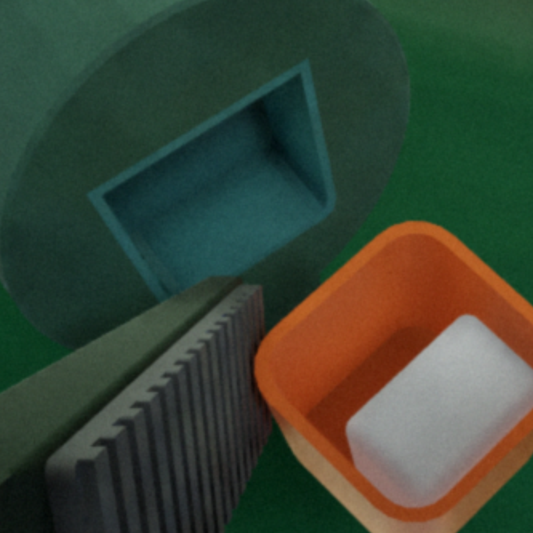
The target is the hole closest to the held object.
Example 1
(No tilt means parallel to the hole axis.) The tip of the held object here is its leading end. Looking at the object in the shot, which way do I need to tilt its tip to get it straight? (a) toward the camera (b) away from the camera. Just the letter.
b
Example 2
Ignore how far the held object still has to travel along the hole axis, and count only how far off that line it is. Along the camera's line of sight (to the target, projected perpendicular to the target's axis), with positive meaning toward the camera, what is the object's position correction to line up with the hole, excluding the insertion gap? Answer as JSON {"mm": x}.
{"mm": -3.3}
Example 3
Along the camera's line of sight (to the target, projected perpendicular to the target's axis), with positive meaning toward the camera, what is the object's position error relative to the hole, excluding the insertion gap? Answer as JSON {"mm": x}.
{"mm": 3.3}
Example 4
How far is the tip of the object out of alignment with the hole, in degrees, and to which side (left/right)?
7 degrees, left
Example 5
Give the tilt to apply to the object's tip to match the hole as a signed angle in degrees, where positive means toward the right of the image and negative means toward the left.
+7°
